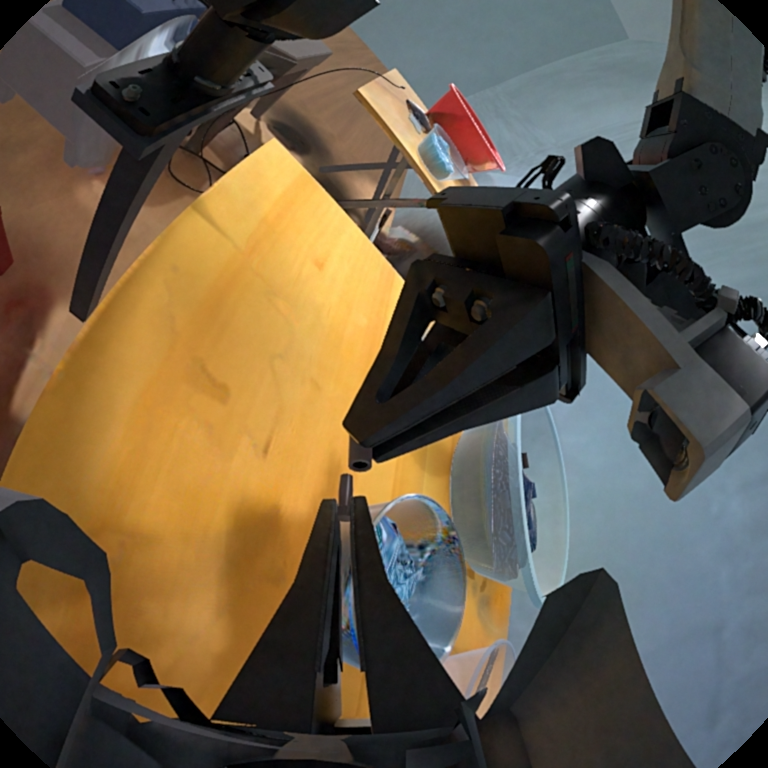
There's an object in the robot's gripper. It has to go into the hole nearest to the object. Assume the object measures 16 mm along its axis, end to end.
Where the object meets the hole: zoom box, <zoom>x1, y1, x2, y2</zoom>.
<zoom>300, 440, 400, 540</zoom>
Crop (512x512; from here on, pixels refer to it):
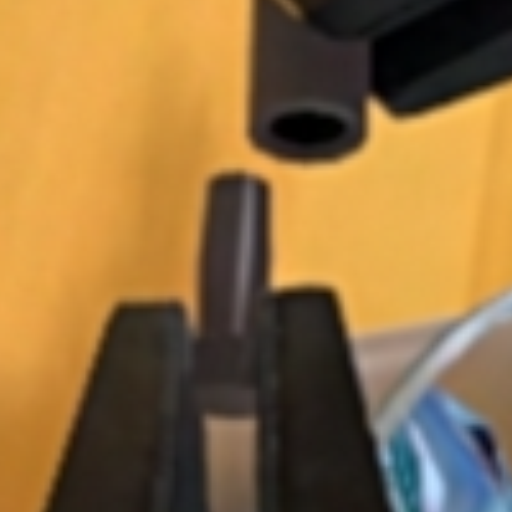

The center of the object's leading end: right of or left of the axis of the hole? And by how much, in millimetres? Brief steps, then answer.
Leading end at (238, 185), hole at (308, 133)
Gap along the axis ≈ 3.2 mm
Pushed straight in, it lands at (240, 146)
Its miss has a component of 66.7 px left
Scale that way ≈ 14.47 px/mm
Offset = 66.7 / 14.47 = 4.6 mm
Final answer: left, 4.6 mm

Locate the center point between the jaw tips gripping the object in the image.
(228, 331)

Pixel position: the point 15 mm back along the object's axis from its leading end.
(228, 388)

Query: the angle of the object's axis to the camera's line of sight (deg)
63°

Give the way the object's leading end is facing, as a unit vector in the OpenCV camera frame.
[-0.01, -0.74, 0.67]

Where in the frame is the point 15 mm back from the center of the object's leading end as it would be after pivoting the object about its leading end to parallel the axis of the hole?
(228, 382)

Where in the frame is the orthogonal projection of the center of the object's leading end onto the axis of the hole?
(307, 173)
